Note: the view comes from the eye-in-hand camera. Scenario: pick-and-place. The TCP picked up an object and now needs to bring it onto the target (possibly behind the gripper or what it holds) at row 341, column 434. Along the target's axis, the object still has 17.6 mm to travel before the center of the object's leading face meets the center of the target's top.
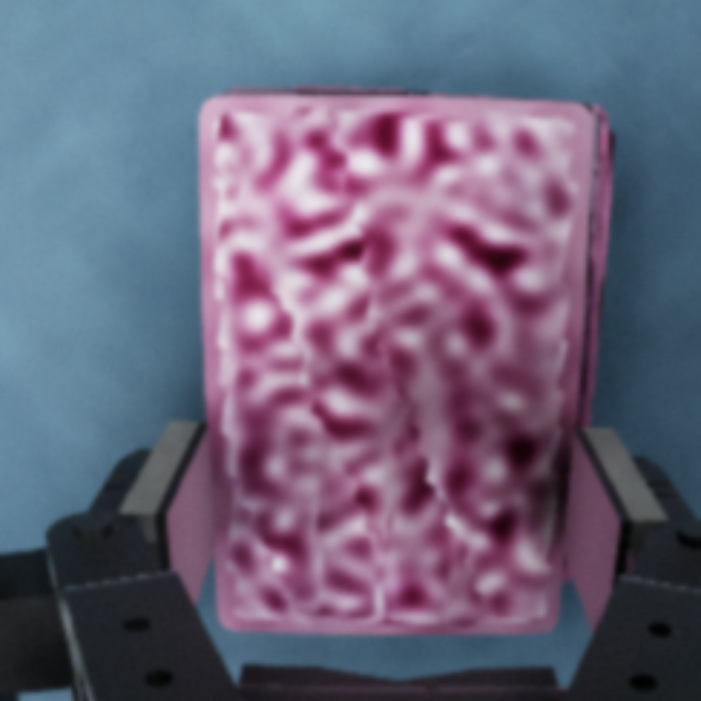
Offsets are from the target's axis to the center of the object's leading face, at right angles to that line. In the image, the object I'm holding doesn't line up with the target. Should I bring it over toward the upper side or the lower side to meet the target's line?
upper
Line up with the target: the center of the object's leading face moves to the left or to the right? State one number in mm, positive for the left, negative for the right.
-6.8
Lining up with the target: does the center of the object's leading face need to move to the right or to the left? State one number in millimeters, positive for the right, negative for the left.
6.8
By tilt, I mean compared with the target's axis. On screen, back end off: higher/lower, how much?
Lower, 9°
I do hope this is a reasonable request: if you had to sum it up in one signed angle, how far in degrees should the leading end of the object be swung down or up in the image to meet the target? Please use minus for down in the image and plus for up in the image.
-9°
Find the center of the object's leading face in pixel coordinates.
(398, 374)
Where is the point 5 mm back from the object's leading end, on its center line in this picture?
(398, 383)
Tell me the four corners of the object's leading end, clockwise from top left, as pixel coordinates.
(219, 86), (600, 104), (551, 617), (222, 607)
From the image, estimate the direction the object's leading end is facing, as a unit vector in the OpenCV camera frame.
[-0.02, -0.24, 0.97]
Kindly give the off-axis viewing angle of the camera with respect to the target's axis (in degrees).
6°
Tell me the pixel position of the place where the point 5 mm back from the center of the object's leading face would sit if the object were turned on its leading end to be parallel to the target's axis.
(398, 378)
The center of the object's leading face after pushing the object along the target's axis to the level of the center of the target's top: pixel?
(397, 362)
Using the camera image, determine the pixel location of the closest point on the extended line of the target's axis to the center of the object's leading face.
(440, 351)
